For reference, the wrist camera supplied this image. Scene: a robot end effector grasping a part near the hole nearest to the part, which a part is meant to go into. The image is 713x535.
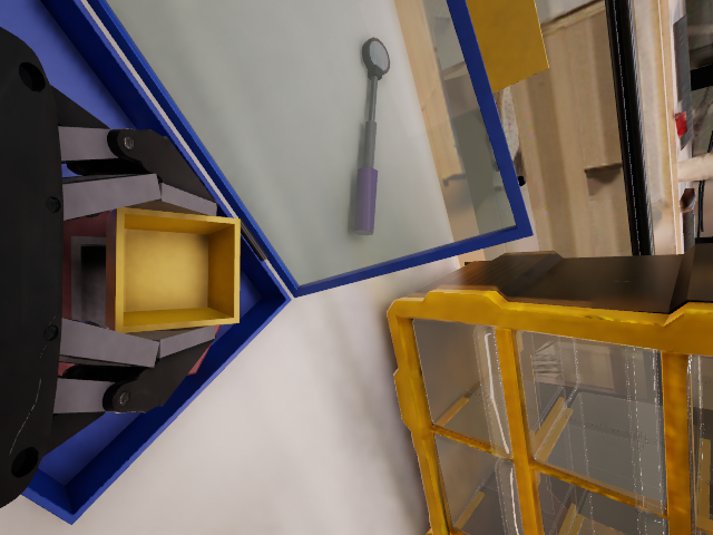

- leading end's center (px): (166,270)
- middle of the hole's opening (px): (141,294)
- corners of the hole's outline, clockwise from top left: (80,244), (191,247), (192,335), (82,350)
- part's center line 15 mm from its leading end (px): (175,270)
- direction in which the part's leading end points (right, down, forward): [-0.65, 0.01, 0.76]
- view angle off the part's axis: 13°
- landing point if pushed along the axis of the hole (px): (150,270)
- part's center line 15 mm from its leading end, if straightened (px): (177,270)
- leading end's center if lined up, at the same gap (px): (156,296)
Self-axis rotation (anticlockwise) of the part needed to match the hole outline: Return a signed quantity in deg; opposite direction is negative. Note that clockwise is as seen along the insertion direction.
1
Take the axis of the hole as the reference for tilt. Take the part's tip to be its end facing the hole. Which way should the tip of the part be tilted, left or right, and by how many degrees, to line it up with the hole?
Left, 4 degrees
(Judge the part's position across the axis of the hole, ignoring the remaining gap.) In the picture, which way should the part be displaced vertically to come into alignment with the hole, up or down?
Down
